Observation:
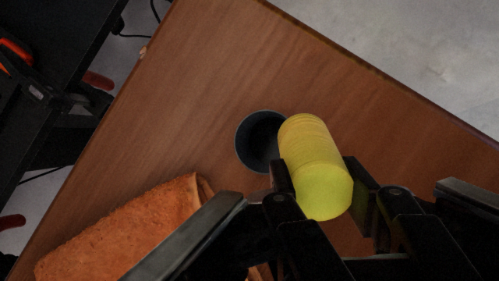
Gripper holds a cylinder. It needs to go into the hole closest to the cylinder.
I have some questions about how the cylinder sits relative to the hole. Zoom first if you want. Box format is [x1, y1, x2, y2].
[200, 0, 410, 210]
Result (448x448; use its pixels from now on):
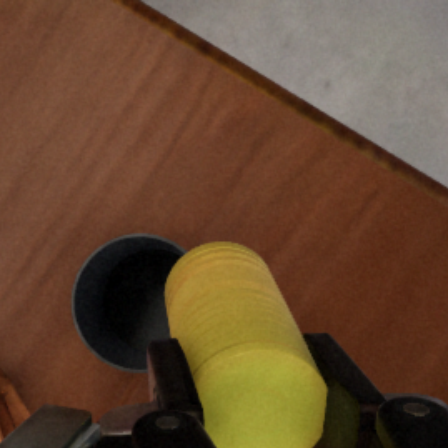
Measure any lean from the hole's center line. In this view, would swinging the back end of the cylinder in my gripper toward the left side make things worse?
No
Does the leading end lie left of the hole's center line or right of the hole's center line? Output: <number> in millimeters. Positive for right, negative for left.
24.2
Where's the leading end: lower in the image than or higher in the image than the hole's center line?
Higher
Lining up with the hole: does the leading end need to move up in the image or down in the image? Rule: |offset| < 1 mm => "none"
Down
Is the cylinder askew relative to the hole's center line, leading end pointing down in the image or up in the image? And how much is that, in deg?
Up, 25 degrees
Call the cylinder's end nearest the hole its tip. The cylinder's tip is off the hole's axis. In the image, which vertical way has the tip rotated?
Up
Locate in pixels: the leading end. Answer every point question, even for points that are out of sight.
x=218, y=291
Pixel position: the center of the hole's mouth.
x=139, y=303
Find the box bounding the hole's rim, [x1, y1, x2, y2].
[74, 237, 205, 369]
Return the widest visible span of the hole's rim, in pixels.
133 px
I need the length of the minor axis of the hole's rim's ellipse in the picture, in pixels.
131 px
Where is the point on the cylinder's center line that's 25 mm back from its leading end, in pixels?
x=232, y=334
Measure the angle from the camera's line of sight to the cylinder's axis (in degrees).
26 degrees
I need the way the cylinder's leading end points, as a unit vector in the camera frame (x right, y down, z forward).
[0.00, -0.43, 0.90]
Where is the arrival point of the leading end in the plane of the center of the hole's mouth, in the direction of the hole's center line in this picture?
x=217, y=291
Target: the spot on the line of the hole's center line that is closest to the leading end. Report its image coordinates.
x=130, y=304
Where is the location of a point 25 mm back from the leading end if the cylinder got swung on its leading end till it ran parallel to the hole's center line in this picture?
x=219, y=291
